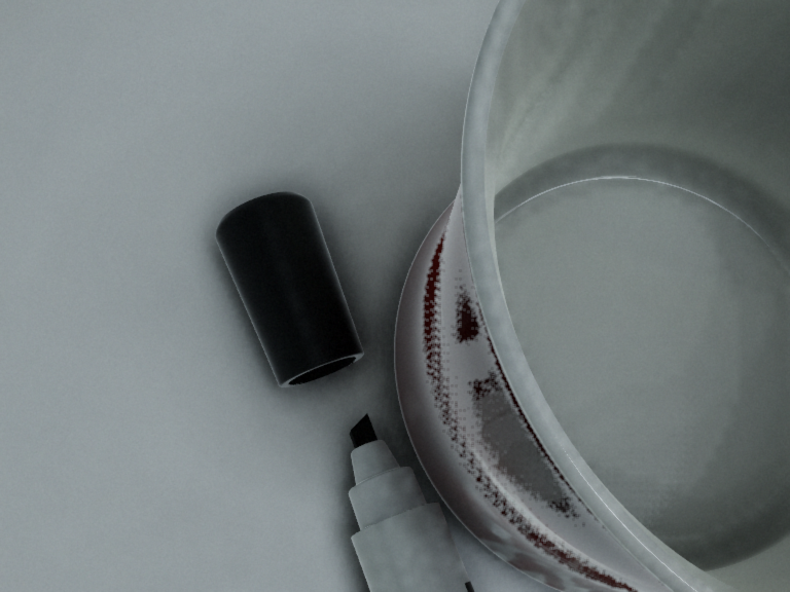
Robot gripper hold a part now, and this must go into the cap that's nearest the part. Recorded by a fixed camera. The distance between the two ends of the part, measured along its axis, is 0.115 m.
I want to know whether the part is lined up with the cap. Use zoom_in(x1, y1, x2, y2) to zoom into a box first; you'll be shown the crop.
zoom_in(210, 270, 530, 590)
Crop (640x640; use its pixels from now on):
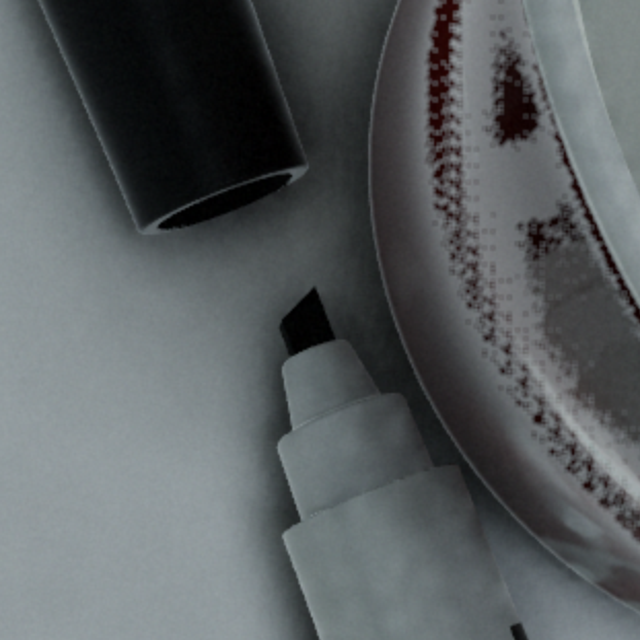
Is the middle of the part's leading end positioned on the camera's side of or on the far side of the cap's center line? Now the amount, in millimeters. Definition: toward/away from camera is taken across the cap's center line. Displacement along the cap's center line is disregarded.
Far side, 1.8 mm
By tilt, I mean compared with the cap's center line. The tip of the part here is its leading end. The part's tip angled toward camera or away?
away
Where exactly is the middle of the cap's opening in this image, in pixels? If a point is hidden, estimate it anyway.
(224, 200)
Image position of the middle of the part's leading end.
(298, 294)
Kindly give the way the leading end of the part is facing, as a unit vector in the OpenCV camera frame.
[-0.37, -0.87, 0.33]
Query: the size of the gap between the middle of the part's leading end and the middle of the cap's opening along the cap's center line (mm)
10.3 mm
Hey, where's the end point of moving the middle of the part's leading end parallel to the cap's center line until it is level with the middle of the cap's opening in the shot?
(258, 190)
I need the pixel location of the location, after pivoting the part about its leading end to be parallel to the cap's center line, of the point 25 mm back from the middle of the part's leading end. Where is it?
(398, 558)
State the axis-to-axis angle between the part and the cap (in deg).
8°
